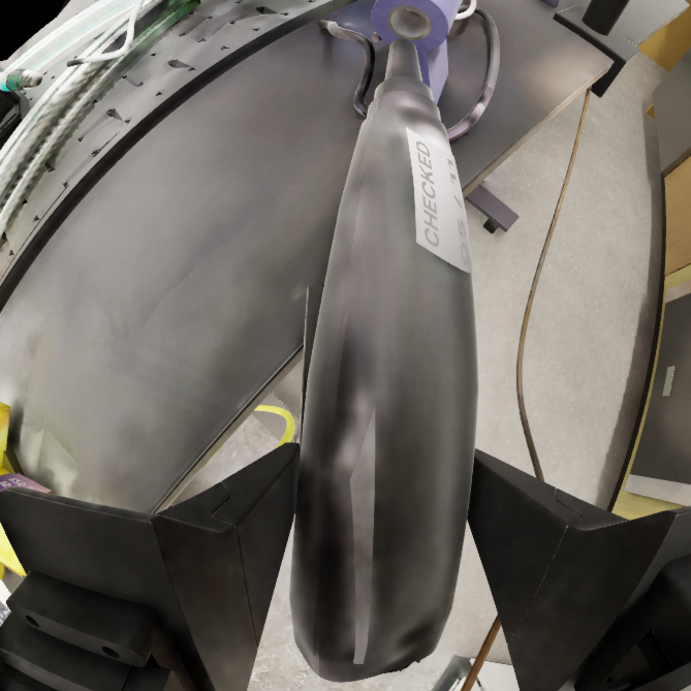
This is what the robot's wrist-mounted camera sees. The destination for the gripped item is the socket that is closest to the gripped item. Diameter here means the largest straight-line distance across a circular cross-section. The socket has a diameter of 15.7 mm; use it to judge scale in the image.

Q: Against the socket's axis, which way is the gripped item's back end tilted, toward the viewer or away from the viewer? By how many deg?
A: 1 degree away

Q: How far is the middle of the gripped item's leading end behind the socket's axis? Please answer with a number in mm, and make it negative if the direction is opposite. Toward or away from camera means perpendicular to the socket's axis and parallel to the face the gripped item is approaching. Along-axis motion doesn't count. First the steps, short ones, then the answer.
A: Leading end at (403,47), socket at (408,23)
Gap along the axis ≈ 23.2 mm
Pushed straight in, it lands at (416,24)
Its miss has a component of 2.0 px toward the viewer
Scale that way ≈ 1.78 px/mm
Offset = 2.0 / 1.78 = 1.1 mm
Answer: -1.1

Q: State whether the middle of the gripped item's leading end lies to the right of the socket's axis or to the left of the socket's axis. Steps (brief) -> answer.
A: Leading end at (403,47), socket at (408,23)
Gap along the axis ≈ 23.2 mm
Pushed straight in, it lands at (416,24)
Its miss has a component of 7.1 px to the right
Scale that way ≈ 2.39 px/mm
Offset = 7.1 / 2.39 = 3.0 mm
Answer: Right

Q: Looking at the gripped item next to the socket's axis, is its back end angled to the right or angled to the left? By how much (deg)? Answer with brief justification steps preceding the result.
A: Leading end at (403,47)
50 mm back along its center line: (403,139)
If it were straight, that would be at (363,122)
The difference has a component of 43.8 px to the right
At about 3.15 px/mm, that's 43.8 / 3.15 = 13.9 mm
Its back end leans asin(13.9 / 50) = 16° that way, so its leading end points to the left
Answer: 16 degrees right

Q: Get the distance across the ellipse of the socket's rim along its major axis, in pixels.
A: 37

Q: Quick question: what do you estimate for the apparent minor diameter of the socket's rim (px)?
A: 27

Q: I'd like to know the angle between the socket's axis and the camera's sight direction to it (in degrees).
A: 30

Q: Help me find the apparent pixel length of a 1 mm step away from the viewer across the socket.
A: 1.8

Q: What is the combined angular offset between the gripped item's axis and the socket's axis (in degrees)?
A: 16
